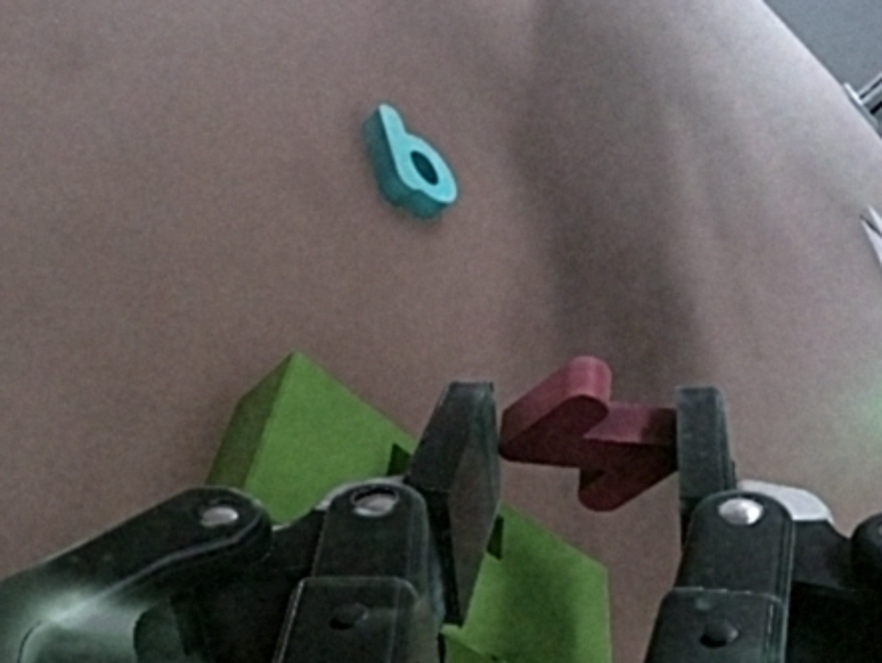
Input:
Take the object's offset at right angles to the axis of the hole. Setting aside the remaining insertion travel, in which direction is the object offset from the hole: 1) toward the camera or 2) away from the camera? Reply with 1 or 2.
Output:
1
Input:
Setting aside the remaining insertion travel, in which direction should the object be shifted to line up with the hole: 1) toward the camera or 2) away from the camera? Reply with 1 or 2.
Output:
2
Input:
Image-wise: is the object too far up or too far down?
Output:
Too far down
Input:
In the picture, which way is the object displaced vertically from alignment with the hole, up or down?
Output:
Down
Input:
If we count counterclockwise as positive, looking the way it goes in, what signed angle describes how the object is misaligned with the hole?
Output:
2°
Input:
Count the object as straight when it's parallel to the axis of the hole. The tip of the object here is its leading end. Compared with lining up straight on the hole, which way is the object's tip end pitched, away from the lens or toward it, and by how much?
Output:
Away from the lens, 9°
